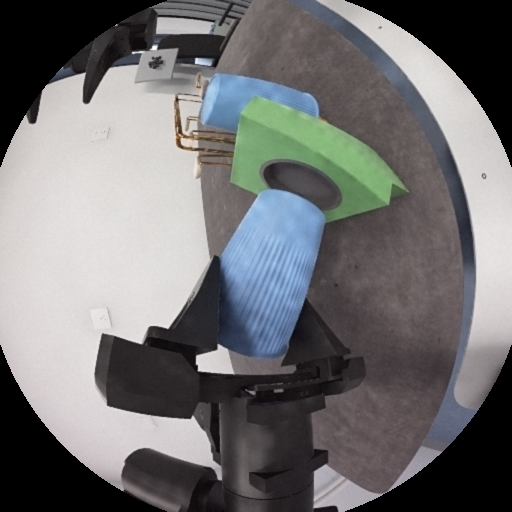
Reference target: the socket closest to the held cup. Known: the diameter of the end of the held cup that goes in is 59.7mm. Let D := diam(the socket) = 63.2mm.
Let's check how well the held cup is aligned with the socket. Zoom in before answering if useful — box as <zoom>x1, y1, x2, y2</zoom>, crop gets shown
<zoom>140, 40, 450, 350</zoom>
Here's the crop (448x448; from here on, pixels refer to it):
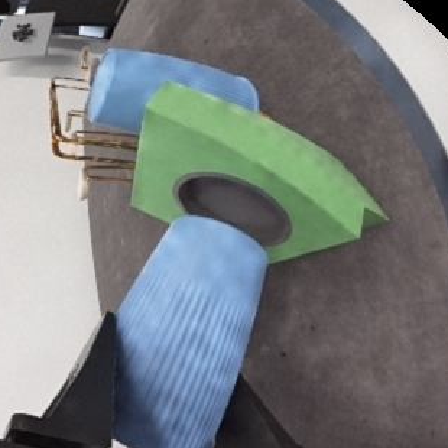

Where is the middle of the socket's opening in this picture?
(230, 213)

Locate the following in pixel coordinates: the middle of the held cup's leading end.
(220, 241)

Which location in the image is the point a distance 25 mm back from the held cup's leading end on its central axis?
(203, 281)

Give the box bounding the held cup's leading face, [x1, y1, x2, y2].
[173, 213, 268, 264]

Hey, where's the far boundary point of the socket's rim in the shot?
(222, 234)

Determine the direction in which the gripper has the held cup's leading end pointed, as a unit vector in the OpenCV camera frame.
[0.40, -0.92, 0.02]

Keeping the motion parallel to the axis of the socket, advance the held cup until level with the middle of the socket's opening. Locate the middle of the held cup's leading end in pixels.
(229, 219)

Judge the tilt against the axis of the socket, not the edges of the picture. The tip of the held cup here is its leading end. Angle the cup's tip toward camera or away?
away

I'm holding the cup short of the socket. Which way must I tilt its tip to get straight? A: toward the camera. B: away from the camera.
B

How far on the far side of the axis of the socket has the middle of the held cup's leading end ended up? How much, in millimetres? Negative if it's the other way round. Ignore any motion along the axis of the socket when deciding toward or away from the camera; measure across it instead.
7

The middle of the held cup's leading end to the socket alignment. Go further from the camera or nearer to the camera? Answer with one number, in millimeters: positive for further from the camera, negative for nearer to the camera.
-7
